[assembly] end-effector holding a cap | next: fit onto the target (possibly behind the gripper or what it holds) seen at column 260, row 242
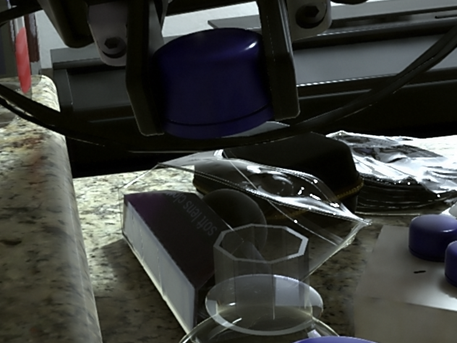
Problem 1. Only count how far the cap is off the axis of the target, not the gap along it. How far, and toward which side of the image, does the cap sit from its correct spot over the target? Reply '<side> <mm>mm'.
left 9.4mm
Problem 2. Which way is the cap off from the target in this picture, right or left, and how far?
Left, 9.4 mm
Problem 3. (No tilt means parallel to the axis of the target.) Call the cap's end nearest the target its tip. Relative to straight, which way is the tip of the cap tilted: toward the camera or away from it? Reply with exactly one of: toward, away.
away
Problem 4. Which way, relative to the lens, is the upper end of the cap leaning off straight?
Toward the lens
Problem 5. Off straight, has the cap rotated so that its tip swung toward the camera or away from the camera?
Away from the camera
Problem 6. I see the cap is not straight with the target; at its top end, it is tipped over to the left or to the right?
It is tipped to the left.
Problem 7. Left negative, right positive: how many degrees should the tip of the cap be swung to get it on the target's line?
-6°
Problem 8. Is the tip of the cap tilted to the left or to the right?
The tip is tilted to the right.
